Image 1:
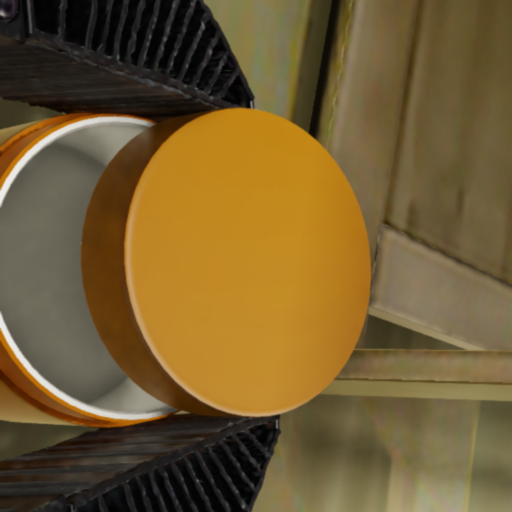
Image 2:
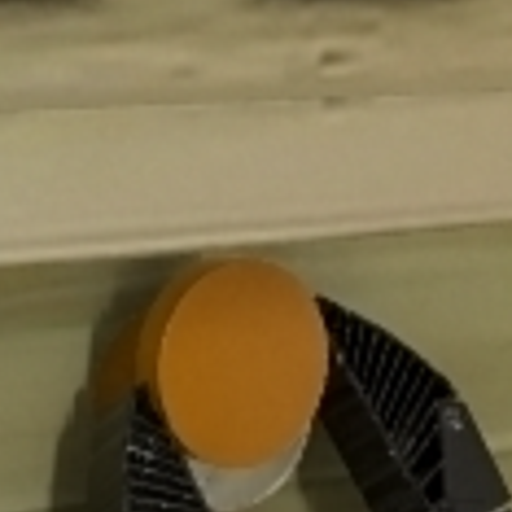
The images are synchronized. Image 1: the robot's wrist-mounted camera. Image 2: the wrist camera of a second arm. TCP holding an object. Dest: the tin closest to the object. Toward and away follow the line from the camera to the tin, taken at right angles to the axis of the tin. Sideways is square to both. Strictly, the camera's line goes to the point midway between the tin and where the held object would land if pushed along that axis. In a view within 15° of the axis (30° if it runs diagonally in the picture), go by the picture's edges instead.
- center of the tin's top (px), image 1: (138, 268)
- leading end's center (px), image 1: (220, 266)
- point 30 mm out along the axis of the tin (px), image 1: (265, 258)
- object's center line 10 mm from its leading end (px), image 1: (259, 263)
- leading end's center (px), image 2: (222, 358)
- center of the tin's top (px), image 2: (234, 411)
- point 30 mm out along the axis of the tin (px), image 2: (299, 429)
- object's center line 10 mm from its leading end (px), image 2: (243, 363)
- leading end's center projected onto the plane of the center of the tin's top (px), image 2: (219, 357)
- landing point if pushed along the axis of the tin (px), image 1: (214, 266)
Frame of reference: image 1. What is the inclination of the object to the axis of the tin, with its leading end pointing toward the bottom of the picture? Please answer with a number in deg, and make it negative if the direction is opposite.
-1
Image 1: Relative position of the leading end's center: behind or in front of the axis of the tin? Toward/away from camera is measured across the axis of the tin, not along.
behind
